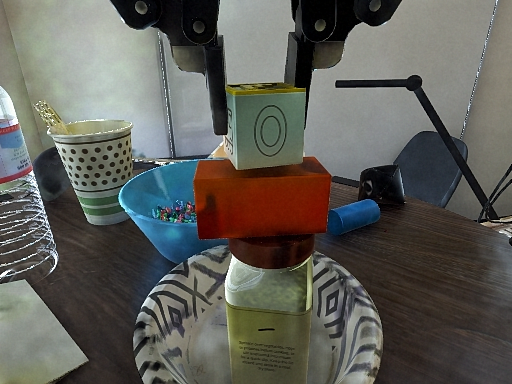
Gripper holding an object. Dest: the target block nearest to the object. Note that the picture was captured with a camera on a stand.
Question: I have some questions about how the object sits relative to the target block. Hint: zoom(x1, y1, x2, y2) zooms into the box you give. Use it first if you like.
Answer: zoom(160, 10, 410, 260)
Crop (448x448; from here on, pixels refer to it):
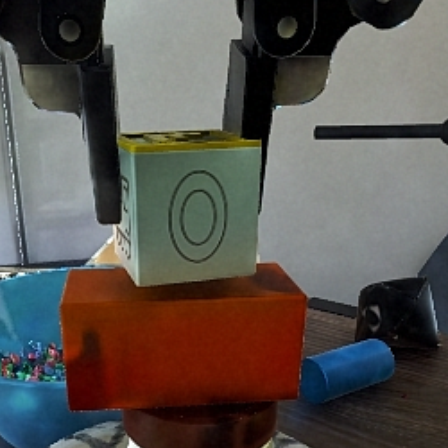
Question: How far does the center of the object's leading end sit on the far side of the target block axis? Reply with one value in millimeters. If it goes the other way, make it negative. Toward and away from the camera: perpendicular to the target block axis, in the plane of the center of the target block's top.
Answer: 0.2
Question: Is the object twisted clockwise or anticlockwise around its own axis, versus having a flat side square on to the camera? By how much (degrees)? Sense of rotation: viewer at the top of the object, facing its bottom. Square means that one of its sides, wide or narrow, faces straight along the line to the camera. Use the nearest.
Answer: Anticlockwise, 15°
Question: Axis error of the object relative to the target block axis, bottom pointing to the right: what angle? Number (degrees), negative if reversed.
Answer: 1
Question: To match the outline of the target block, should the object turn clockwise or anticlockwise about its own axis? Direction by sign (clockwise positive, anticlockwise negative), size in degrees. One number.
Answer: 9
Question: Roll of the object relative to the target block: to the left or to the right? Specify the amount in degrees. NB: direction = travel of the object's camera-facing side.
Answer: Right, 9°
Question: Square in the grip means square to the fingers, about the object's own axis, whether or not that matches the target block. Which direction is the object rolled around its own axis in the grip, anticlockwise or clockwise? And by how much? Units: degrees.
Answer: Anticlockwise, 11°
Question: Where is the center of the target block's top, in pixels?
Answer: [179, 280]
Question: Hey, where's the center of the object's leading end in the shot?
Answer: [180, 264]
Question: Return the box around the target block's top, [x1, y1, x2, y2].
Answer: [57, 261, 309, 305]
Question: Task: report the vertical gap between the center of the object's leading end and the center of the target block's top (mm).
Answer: 4.4 mm
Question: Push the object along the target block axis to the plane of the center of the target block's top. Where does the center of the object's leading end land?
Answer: [180, 280]
